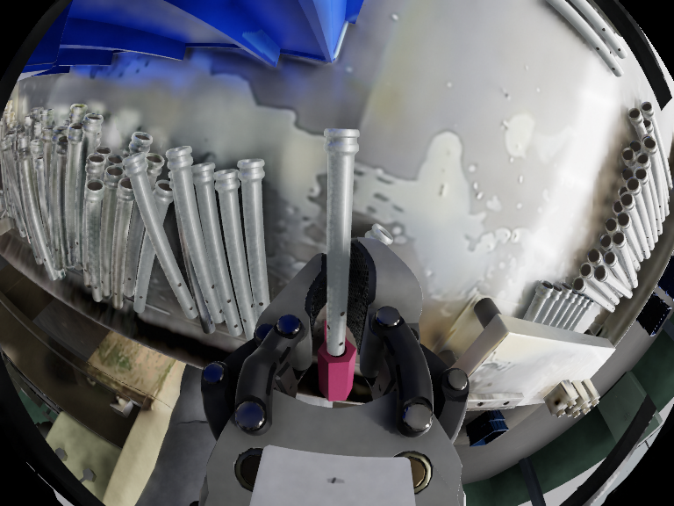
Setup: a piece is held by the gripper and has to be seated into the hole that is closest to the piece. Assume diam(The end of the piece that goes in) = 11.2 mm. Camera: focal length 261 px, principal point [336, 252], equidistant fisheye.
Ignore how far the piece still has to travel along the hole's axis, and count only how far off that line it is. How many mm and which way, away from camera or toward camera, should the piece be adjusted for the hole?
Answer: 2.1 mm away from the camera.
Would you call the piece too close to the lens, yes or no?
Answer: Yes
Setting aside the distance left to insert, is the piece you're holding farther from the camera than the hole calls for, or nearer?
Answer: Nearer
